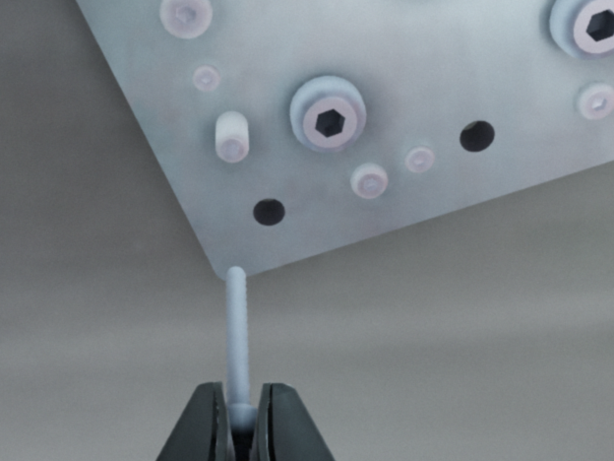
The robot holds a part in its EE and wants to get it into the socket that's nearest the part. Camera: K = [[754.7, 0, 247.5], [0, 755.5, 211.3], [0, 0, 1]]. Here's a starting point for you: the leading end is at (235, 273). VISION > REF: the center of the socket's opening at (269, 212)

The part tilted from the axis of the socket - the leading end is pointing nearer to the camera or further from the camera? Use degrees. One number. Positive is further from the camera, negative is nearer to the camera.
1
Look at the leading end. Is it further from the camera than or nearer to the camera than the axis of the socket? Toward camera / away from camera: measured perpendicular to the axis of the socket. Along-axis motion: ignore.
further
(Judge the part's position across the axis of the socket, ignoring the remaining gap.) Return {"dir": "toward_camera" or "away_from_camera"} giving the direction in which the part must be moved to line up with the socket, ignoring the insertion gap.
{"dir": "toward_camera"}
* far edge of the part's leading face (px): (236, 281)
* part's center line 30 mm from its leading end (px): (238, 399)
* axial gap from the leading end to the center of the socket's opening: 1.43 cm
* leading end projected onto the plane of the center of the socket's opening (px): (235, 228)
